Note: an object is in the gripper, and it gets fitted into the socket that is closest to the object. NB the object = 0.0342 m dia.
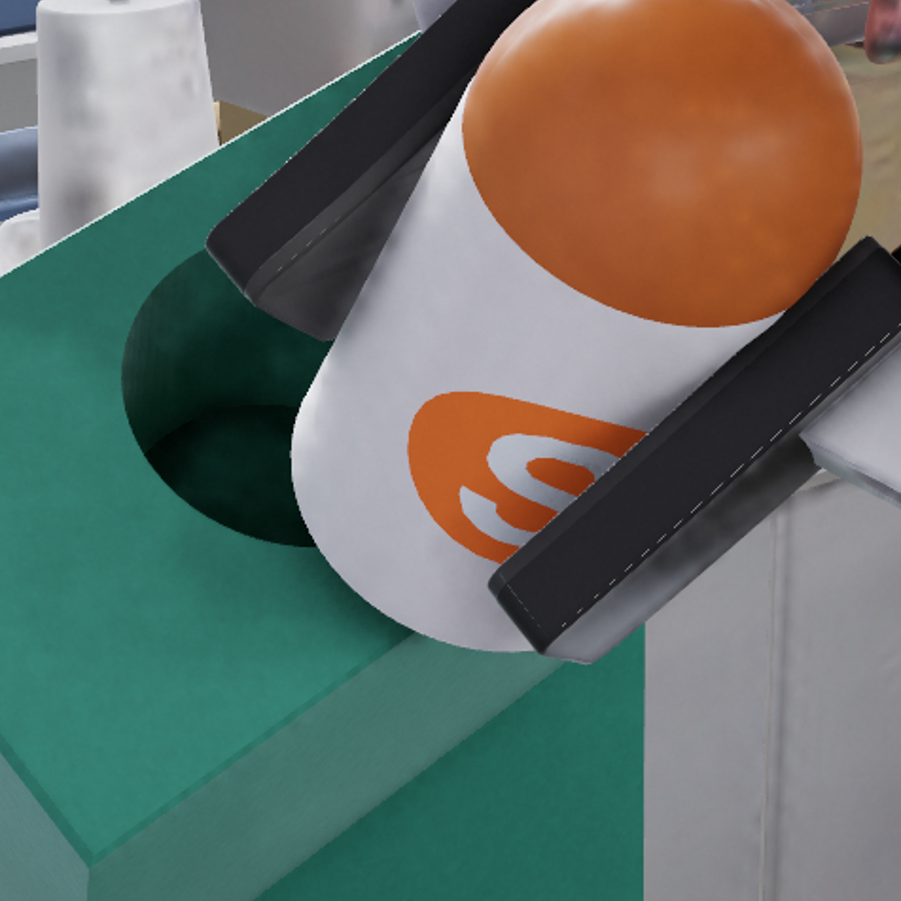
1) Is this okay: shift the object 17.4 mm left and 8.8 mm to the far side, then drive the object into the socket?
No. Tilt the object's tail end 5.9 deg left and 6.0 deg to the near side, pivoting on its leading end. Then make that move, and slide it straight in.
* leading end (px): (473, 485)
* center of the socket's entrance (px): (307, 380)
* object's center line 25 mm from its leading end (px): (564, 324)
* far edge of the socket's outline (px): (353, 235)
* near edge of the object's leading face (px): (435, 644)
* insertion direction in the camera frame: [-0.09, 0.51, 0.86]
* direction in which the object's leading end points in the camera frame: [-0.22, 0.56, 0.80]
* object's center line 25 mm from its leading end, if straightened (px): (527, 339)
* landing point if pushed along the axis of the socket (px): (463, 510)
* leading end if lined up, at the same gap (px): (313, 353)
